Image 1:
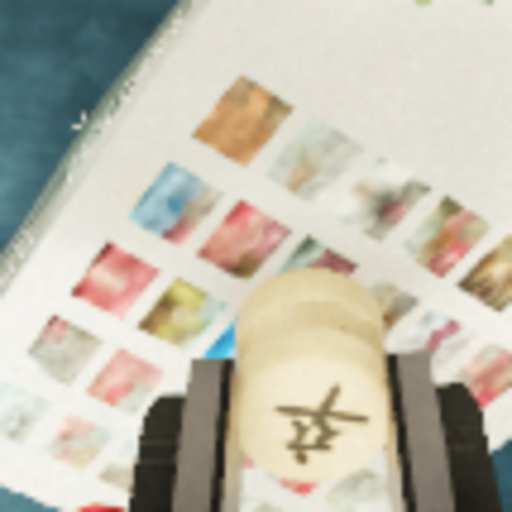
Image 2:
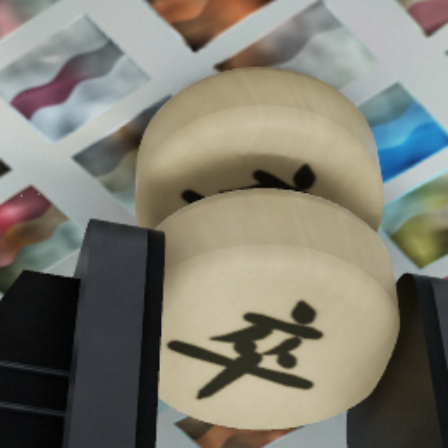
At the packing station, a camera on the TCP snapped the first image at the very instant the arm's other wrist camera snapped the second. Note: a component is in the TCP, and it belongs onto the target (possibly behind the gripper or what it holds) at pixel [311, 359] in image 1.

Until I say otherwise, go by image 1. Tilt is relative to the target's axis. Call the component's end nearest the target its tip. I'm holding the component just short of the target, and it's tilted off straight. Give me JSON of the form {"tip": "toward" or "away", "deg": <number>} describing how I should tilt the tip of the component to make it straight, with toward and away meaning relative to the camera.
{"tip": "toward", "deg": 5}

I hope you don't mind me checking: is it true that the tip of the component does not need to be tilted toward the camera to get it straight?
No

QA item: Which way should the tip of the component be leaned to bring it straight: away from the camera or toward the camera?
The tip should be leaned 5° toward the camera.
